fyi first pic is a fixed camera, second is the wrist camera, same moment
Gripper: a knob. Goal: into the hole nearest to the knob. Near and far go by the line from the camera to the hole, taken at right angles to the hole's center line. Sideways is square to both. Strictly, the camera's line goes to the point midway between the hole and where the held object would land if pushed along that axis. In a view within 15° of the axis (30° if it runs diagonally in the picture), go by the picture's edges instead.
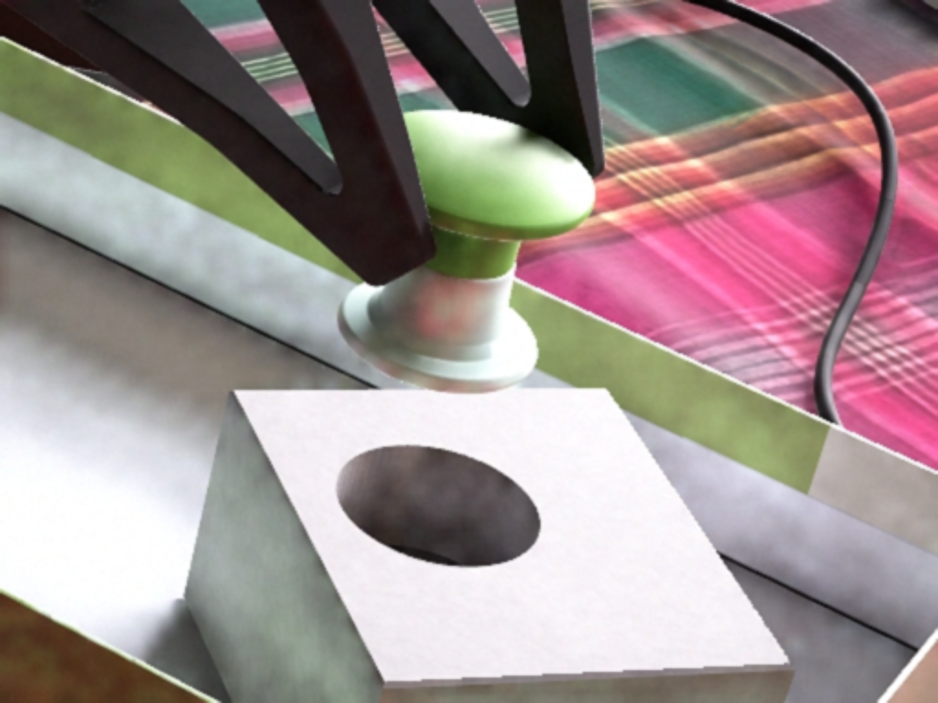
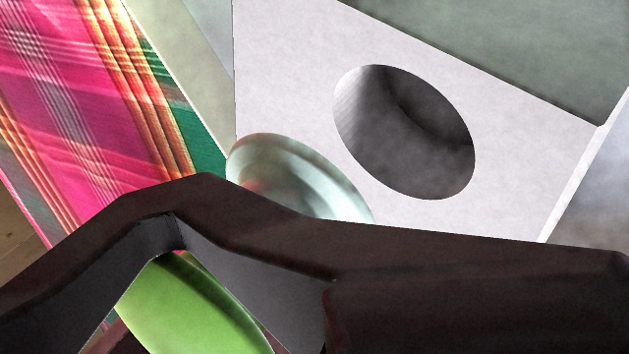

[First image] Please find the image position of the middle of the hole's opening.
(438, 504)

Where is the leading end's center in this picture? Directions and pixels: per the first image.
(436, 340)

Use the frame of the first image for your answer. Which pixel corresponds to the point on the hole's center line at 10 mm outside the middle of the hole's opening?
(452, 452)

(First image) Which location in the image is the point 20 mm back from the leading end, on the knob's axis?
(464, 227)

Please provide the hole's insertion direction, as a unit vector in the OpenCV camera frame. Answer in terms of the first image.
[-0.22, 0.84, 0.50]

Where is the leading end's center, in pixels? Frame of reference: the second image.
(303, 205)

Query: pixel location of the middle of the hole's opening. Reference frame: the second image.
(399, 135)

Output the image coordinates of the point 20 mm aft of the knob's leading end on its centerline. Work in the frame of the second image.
(227, 287)

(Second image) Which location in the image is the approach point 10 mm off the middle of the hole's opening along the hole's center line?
(373, 165)

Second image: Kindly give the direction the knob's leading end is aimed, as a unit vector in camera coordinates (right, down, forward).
[0.57, -0.60, 0.55]

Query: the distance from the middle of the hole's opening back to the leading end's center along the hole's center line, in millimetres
31.9

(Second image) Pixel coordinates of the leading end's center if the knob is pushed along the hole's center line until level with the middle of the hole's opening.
(400, 102)

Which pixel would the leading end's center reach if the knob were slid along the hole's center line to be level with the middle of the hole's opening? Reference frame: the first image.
(392, 511)

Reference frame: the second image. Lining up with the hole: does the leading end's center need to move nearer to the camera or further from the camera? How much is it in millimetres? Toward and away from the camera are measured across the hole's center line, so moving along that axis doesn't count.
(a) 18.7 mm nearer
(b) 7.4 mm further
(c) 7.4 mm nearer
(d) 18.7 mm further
b

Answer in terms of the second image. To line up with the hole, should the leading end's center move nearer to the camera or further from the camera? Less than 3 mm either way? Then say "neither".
Further

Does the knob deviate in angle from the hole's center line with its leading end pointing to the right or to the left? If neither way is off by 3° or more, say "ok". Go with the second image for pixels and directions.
ok

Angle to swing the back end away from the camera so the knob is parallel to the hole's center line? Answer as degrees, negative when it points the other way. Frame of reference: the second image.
0

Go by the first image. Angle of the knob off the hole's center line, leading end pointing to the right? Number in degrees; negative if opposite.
0
